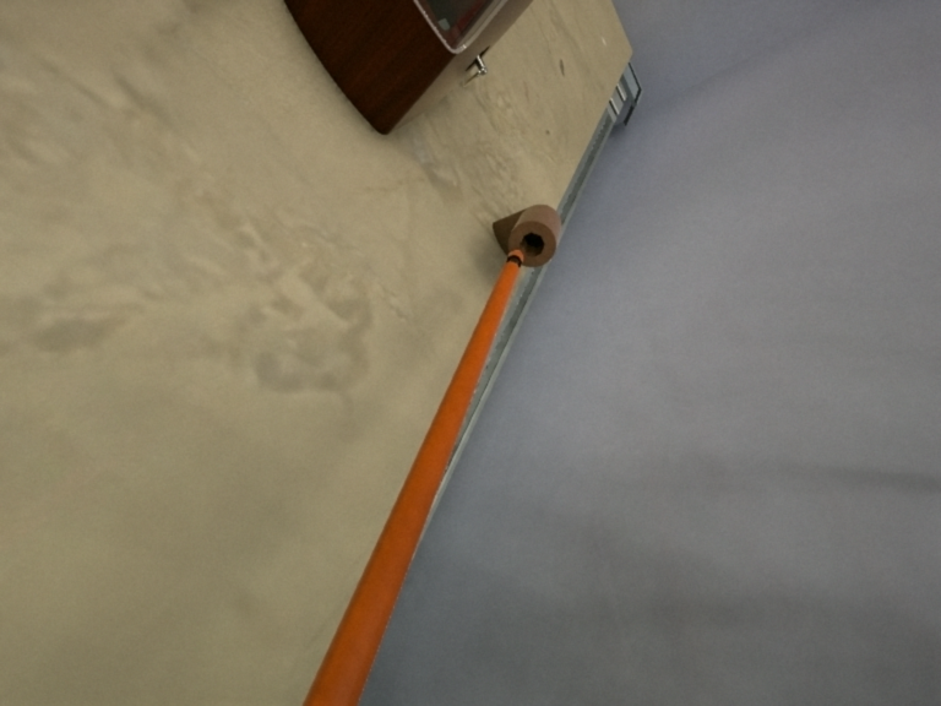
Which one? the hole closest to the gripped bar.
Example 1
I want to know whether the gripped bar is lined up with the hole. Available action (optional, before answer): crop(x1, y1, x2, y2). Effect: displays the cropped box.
crop(450, 170, 580, 300)
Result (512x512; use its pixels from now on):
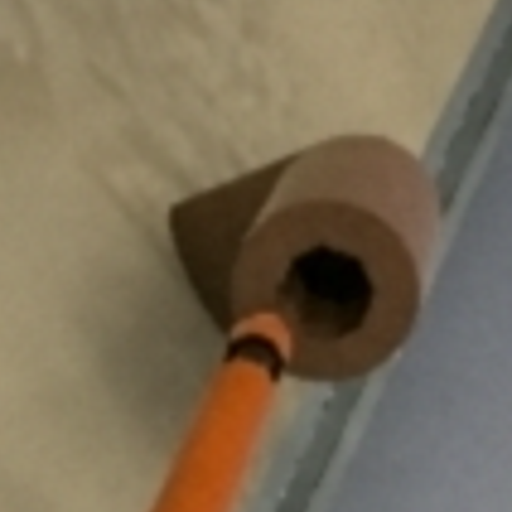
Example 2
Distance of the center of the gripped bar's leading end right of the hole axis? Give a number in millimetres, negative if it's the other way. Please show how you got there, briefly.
Leading end at [269, 325], hole at [323, 294]
Gap along the axis ≈ 10.8 mm
Pushed straight in, it lands at [281, 301]
Its miss has a component of 36.4 px left
Scale that way ≈ 6.37 px/mm
Offset = 36.4 / 6.37 = 5.7 mm
So: -5.7
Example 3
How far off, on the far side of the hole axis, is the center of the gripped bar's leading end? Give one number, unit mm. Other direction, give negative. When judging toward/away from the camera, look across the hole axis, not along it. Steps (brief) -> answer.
Leading end at [269, 325], hole at [323, 294]
Gap along the axis ≈ 10.8 mm
Pushed straight in, it lands at [281, 301]
Its miss has a component of 23.3 px farther from the camera
Scale that way ≈ 6.21 px/mm
Offset = 23.3 / 6.21 = 3.8 mm
So: +3.8
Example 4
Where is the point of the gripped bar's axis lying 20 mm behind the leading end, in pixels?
[247, 378]
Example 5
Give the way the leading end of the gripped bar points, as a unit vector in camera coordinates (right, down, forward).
[0.25, -0.57, 0.78]
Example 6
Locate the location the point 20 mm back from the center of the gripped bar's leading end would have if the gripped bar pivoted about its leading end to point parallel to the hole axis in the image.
[245, 375]
